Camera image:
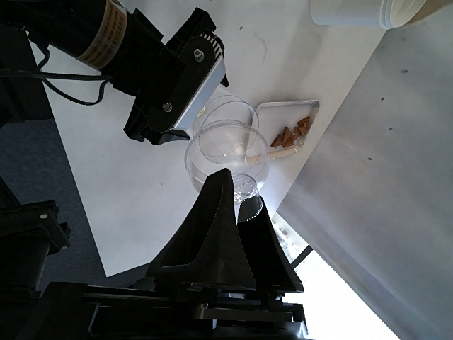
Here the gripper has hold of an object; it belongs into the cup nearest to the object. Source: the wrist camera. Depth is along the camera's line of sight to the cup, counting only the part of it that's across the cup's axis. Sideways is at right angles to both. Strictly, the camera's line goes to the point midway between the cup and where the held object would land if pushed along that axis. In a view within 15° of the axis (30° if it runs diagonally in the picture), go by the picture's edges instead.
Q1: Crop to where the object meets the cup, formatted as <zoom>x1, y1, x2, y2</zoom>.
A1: <zoom>140, 10, 330, 200</zoom>
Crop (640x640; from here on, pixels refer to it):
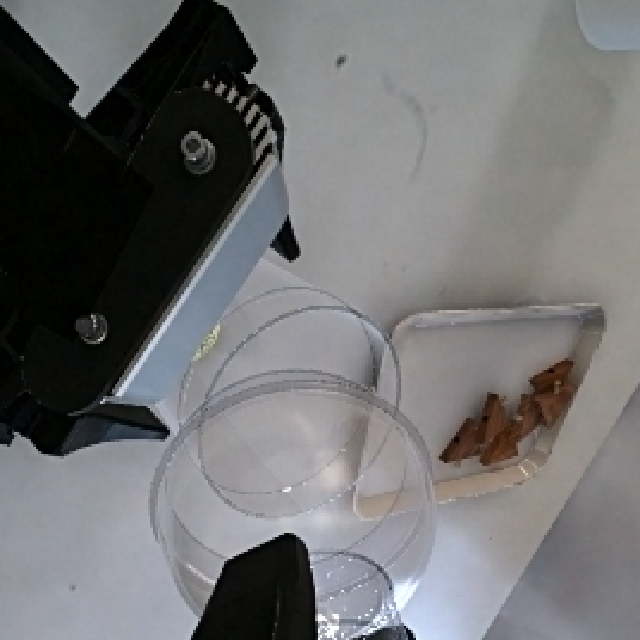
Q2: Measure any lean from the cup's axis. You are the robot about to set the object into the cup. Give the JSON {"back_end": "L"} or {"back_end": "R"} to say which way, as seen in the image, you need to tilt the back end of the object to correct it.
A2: {"back_end": "R"}
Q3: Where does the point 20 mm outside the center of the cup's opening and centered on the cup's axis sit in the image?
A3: (334, 450)
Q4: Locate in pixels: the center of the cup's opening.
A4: (306, 424)
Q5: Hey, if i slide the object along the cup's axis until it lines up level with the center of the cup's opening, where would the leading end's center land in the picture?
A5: (253, 443)
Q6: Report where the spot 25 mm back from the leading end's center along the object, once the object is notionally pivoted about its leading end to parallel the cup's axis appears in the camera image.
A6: (327, 526)
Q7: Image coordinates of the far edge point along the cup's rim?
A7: (355, 479)
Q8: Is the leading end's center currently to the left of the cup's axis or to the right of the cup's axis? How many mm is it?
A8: 18.5 mm left
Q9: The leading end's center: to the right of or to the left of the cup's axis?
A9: Left
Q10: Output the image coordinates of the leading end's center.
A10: (288, 482)
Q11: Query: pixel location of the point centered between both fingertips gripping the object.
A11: (329, 604)
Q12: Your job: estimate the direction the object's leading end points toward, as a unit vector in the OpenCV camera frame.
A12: [-0.13, -0.67, 0.73]
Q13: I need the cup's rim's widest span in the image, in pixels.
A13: 226
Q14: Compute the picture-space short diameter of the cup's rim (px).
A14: 171
